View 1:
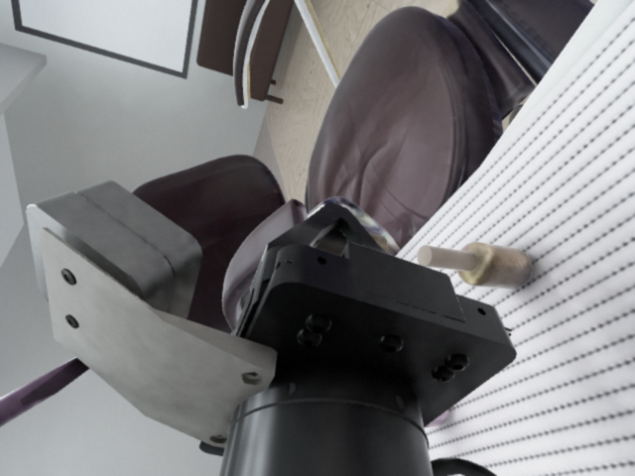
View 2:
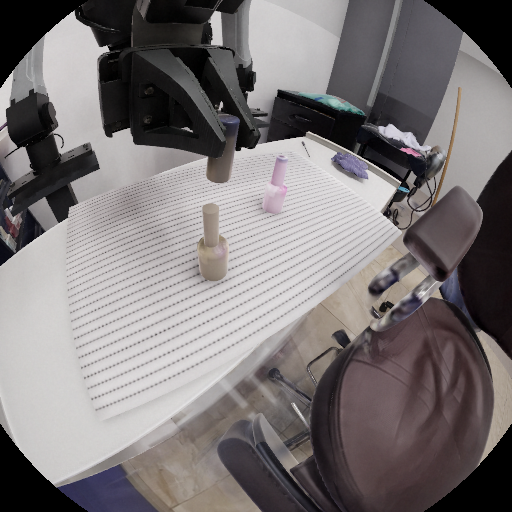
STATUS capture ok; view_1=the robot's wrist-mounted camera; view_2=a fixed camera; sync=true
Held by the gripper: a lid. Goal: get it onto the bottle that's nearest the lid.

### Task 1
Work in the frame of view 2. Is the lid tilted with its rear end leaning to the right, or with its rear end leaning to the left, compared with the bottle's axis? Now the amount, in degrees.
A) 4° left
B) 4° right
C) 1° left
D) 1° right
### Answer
B
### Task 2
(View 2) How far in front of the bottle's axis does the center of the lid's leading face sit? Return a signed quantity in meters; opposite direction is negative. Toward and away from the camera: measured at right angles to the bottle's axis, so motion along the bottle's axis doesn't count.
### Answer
0.0010
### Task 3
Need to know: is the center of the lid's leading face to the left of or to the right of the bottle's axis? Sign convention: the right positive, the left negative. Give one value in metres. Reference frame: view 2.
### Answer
0.0047
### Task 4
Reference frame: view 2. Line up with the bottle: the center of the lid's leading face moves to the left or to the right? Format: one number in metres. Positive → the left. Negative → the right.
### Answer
0.0047
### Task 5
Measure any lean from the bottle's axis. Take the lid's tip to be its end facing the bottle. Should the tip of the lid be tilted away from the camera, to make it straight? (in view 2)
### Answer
No
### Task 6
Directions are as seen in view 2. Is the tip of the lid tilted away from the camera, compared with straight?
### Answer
Yes
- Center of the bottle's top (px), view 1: [424, 255]
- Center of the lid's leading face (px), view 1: [380, 250]
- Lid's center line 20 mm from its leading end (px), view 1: [347, 243]
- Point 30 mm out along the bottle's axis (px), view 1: [379, 250]
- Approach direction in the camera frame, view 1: [0.90, 0.12, 0.41]
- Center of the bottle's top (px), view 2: [210, 208]
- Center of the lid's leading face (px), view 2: [218, 176]
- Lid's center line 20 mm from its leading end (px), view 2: [222, 148]
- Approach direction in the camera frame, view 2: [-0.13, 0.63, 0.76]
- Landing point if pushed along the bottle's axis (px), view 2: [217, 209]
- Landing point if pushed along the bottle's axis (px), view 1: [418, 255]
